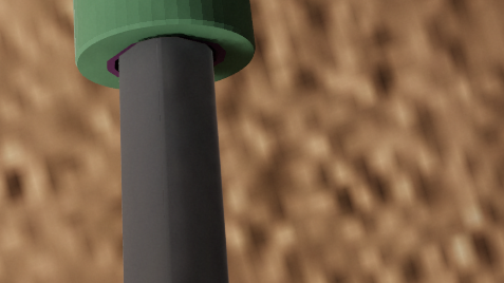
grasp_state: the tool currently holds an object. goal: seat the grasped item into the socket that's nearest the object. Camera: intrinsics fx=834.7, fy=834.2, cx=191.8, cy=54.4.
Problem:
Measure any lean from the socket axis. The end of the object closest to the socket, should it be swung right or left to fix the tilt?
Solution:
It should be swung left.
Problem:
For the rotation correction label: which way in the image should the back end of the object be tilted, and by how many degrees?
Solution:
Right, 2°
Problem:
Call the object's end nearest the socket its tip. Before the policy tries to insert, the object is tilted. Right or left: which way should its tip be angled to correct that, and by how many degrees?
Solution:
Left, 2 degrees
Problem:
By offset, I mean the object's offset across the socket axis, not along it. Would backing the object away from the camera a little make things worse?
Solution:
No
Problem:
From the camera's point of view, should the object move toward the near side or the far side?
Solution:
Toward the far side.
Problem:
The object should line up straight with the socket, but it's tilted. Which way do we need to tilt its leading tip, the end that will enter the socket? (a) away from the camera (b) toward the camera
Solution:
b
